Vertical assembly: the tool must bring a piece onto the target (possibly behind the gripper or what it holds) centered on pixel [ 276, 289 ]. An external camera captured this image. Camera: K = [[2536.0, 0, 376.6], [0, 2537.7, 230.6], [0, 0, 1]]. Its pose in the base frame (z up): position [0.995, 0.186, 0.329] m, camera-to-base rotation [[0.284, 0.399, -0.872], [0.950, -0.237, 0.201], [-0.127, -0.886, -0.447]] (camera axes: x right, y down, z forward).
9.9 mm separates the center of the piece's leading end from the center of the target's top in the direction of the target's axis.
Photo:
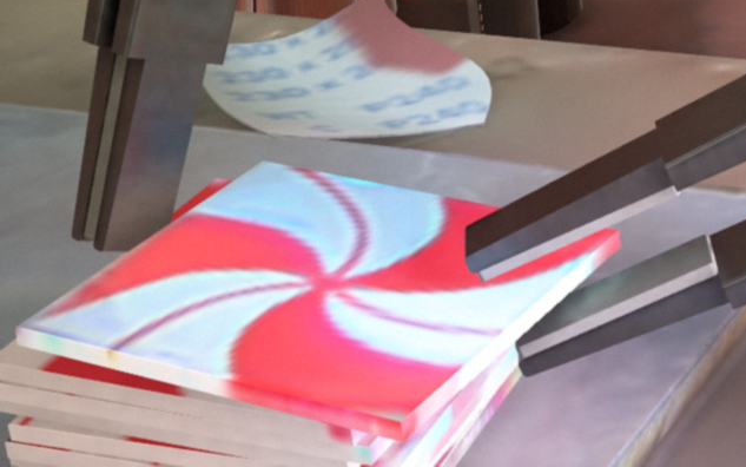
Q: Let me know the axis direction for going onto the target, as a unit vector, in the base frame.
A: [0.00, 0.00, -1.00]
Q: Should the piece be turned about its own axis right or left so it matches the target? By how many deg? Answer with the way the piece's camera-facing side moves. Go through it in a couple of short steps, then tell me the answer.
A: Across its lower end, its midline runs from (148, 255) to (518, 338)
Matched to the target, that would run from (145, 257) to (521, 335)
So it's rolled about 1° left
Final answer: Right, 1 degree
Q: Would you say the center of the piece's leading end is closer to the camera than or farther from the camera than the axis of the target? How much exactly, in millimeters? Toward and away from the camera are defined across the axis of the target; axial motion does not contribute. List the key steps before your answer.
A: Lower end at (325, 295), target at (276, 289)
Gap along the axis ≈ 9.9 mm
Pushed straight on, it lands at (331, 332)
Its miss has a component of 51.4 px closer to the camera
Scale that way ≈ 2.0 px/mm
Offset = 51.4 / 2.0 = 25.7 mm
Final answer: Closer, 25.7 mm
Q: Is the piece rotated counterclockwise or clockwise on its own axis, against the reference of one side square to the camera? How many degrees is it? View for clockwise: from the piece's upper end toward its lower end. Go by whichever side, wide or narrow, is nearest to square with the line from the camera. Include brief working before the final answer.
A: Across its lower end, its midline runs from (148, 255) to (518, 338)
Square to the camera, that would run from (107, 311) to (543, 278)
So it's rolled about 34° clockwise
Final answer: Clockwise, 34 degrees
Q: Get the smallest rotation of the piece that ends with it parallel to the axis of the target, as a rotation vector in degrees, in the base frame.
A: [4, 0, 0]
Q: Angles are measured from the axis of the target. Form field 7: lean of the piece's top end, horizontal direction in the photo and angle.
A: Right, 4°
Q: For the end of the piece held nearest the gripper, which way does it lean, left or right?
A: right
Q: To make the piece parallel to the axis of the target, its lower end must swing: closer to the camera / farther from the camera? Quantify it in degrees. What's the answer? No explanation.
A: Farther, 1 degree
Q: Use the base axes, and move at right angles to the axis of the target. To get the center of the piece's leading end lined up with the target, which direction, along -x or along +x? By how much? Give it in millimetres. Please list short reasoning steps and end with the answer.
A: Move right ≈ -11.1 mm, along [0.19, 0.98, 0.00]
Move farther from the camera ≈ 25.7 mm, along [-0.98, 0.19, 0.00]
x: -11.1 × 0.19 + 25.7 × -0.98 = -27.3 mm
Final answer: -x, 27.3 mm
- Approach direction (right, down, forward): [0.13, 0.89, 0.45]
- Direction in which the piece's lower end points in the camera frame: [0.06, 0.90, 0.43]
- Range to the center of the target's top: 60.8 cm
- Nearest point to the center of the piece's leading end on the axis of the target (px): (270, 252)
